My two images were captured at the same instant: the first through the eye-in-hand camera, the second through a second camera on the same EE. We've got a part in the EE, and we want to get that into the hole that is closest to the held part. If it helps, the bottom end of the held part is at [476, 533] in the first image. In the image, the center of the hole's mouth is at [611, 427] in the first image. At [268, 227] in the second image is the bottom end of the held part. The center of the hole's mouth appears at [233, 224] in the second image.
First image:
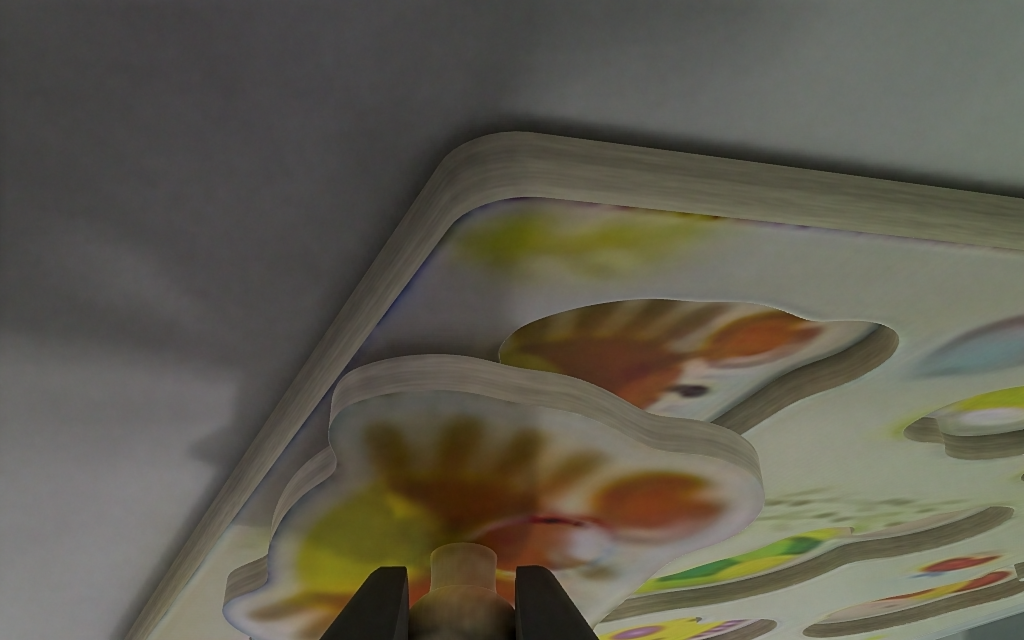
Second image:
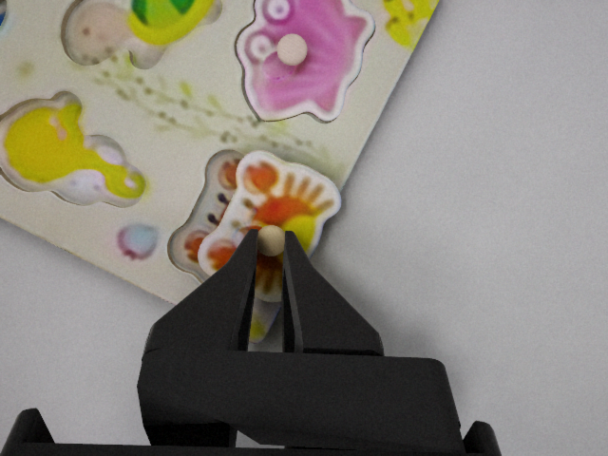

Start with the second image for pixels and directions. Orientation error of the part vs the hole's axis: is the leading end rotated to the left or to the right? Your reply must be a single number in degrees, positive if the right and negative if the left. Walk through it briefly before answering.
Leading end at [268, 227]
10 mm back along its center line: [268, 234]
If it were straight, that would be at [264, 228]
The difference has a component of 3.2 px to the right
At about 2.58 px/mm, that's 3.2 / 2.58 = 1.2 mm
Its tail end leans asin(1.2 / 10) = 7° that way, so its leading end points to the left
Final answer: -7

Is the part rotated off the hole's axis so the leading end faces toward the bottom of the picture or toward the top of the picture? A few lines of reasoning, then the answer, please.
Leading end at [268, 227]
10 mm back along its center line: [268, 234]
If it were straight, that would be at [264, 228]
The difference has a component of 6.2 px toward the bottom of the picture
At about 2.59 px/mm, that's 6.2 / 2.59 = 2.4 mm
Its tail end leans asin(2.4 / 10) = 14° that way, so its leading end points toward the top of the picture
Final answer: up

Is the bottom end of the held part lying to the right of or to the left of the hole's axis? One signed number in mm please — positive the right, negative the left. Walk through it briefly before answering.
Leading end at [268, 227], hole at [233, 224]
Gap along the axis ≈ 9.7 mm
Pushed straight in, it lands at [271, 226]
Its miss has a component of 37.6 px to the right
Scale that way ≈ 2.33 px/mm
Offset = 37.6 / 2.33 = 16.1 mm
Final answer: 16.1
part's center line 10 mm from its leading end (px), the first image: [475, 622]
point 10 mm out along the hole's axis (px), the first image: [627, 515]
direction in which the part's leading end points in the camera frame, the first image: [-0.01, -0.78, 0.62]
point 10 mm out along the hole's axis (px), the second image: [228, 225]
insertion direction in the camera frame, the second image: [0.05, -0.05, 1.00]
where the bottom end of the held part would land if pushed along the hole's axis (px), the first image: [465, 446]

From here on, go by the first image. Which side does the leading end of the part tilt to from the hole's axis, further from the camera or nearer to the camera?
further

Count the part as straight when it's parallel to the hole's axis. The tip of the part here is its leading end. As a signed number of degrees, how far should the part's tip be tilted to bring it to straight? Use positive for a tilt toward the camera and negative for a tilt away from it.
+14°

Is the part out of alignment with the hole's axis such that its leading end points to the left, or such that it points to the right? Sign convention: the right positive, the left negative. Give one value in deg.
7

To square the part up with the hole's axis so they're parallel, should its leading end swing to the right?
no

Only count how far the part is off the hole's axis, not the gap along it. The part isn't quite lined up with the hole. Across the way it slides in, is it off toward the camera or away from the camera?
toward
